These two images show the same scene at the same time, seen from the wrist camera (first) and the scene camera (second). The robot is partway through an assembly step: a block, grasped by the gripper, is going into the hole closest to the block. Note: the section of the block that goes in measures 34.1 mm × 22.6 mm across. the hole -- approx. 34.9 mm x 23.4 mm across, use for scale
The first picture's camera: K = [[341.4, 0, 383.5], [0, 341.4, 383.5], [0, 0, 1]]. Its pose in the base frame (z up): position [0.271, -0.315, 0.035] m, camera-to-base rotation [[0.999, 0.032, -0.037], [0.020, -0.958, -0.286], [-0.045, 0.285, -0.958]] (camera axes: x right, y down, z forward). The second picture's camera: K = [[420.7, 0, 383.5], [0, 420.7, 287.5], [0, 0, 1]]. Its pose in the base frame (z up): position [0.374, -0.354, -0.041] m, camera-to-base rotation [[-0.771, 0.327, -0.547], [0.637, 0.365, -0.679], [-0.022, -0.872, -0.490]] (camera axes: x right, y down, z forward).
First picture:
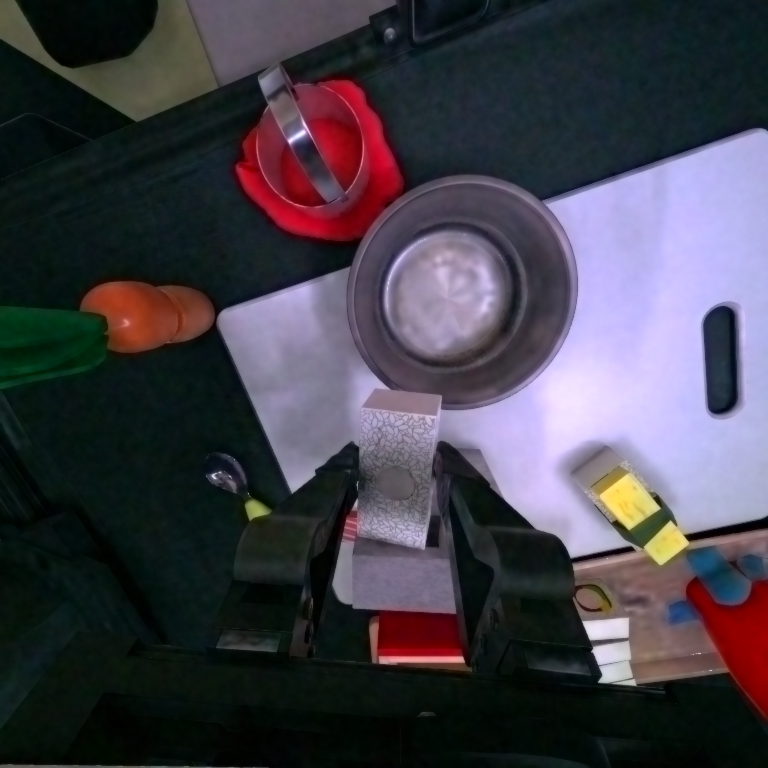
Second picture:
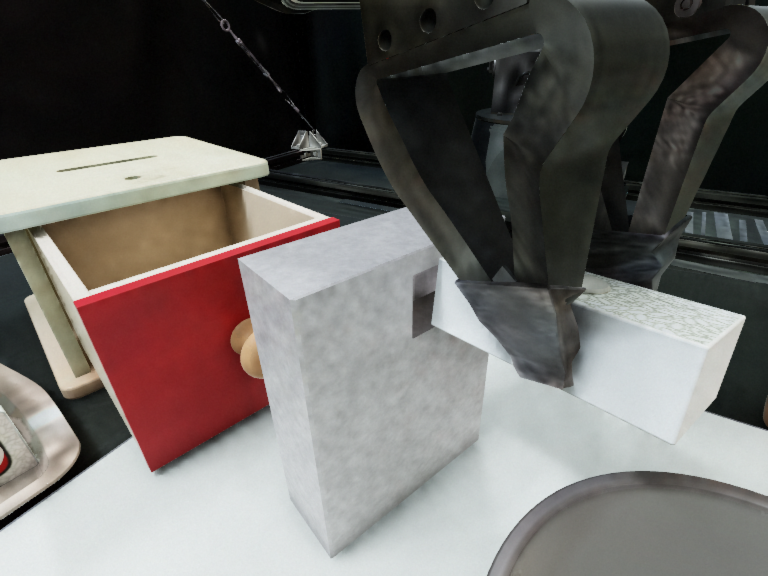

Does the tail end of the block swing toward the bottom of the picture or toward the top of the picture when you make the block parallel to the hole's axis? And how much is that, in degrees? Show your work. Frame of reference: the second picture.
Leading end at (468, 284)
50 mm back along its center line: (619, 339)
If it were straight, that would be at (616, 353)
The difference has a component of 13.6 px toward the top of the picture
At about 3.88 px/mm, that's 13.6 / 3.88 = 3.5 mm
Its tail end leans asin(3.5 / 50) = 4° that way, so its leading end points toward the bottom of the picture
Answer: Down, 4 degrees
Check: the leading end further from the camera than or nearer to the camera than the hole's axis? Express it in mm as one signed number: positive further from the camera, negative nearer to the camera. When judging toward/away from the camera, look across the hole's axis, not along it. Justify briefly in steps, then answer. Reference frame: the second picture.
The second picture: leading end at (468, 284), hole at (450, 290)
The first picture: leading end at (394, 526), hole at (409, 529)
Let g be the gap along the axis, d the offset away from the second picture's camera, and s the offset downward in the second picture
s ≈ -4.2 mm
In the second picture it looks 4.5 mm out along the axis: 0.82 g + 0.57 d + 0.01 s = 4.5
In the first picture it looks -7.5 mm across the axis (right is positive): -0.85 d + 0.53 s = -7.5
Solving: g = 1.2 mm, d = 6.2 mm
Answer: 6.2
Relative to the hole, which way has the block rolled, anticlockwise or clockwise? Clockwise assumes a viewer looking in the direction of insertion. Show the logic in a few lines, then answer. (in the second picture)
Across its leading end, its midline runs from (463, 315) to (473, 252)
Matched to the hole, that would run from (468, 313) to (468, 253)
So it's rolled about 12° clockwise
Answer: Clockwise
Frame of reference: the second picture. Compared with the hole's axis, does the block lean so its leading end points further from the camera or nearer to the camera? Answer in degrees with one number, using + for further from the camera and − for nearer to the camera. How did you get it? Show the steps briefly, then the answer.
Leading end at (468, 284)
50 mm back along its center line: (619, 339)
If it were straight, that would be at (616, 353)
The difference has a component of 2.6 px nearer to the camera
At about 1.05 px/mm, that's 2.6 / 1.05 = 2.5 mm
Its tail end leans asin(2.5 / 50) = 3° that way, so its leading end points further from the camera
Answer: 3
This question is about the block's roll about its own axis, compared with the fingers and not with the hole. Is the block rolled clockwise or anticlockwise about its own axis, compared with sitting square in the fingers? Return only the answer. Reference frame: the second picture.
Clockwise
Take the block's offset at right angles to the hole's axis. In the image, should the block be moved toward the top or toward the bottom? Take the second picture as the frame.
Bottom
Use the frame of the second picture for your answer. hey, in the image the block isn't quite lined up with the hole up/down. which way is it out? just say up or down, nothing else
up
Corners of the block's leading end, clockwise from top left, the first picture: (369, 505), (430, 516), (424, 550), (356, 536)
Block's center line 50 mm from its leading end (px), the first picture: (397, 441)
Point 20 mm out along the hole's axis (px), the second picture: (500, 314)
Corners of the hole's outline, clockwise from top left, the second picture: (412, 275), (487, 243), (481, 301), (412, 339)
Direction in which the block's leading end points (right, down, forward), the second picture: [-0.63, -0.29, 0.72]
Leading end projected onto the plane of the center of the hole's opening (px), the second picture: (465, 283)
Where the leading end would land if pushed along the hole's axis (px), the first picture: (394, 528)
